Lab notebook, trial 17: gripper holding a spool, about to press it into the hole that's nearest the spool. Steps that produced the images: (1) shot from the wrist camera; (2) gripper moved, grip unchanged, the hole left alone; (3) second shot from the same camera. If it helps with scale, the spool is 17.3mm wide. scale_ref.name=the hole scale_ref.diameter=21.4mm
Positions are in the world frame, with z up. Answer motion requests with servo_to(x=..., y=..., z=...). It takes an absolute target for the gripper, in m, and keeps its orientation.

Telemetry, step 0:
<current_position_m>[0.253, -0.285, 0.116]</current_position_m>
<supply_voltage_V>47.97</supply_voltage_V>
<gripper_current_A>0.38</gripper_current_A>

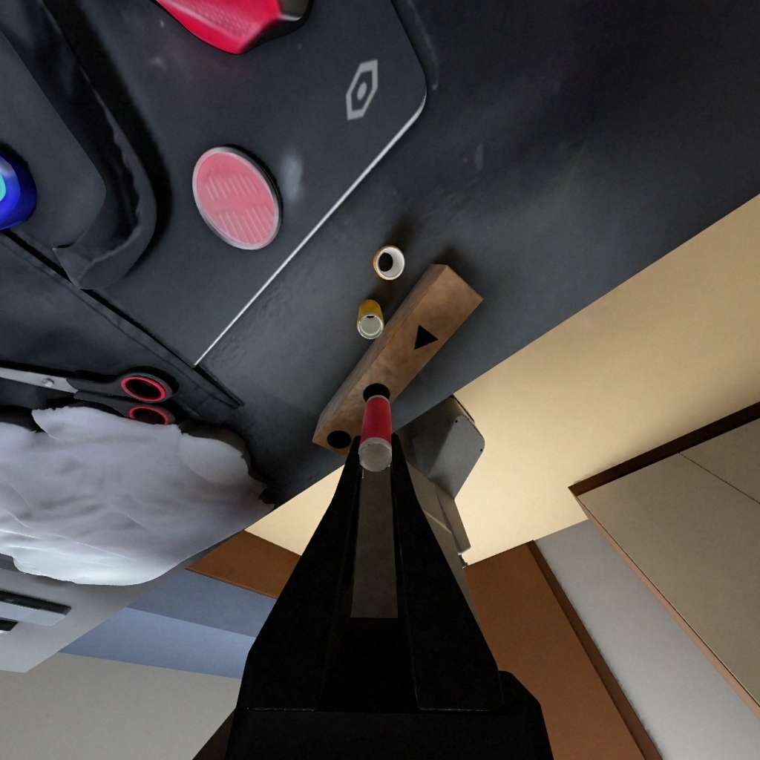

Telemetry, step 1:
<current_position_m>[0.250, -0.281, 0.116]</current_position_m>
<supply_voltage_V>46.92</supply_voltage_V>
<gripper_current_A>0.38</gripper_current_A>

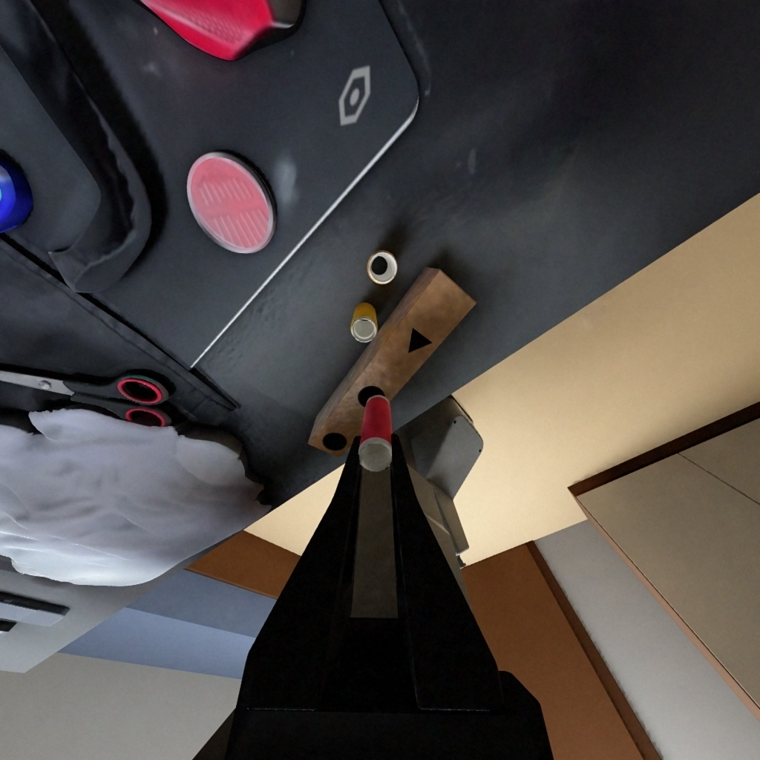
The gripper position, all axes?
[0.250, -0.281, 0.116]
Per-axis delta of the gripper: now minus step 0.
[-0.003, 0.004, 0.000]
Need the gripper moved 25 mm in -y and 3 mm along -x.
servo_to(x=0.247, y=-0.306, z=0.116)
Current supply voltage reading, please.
46.92 V
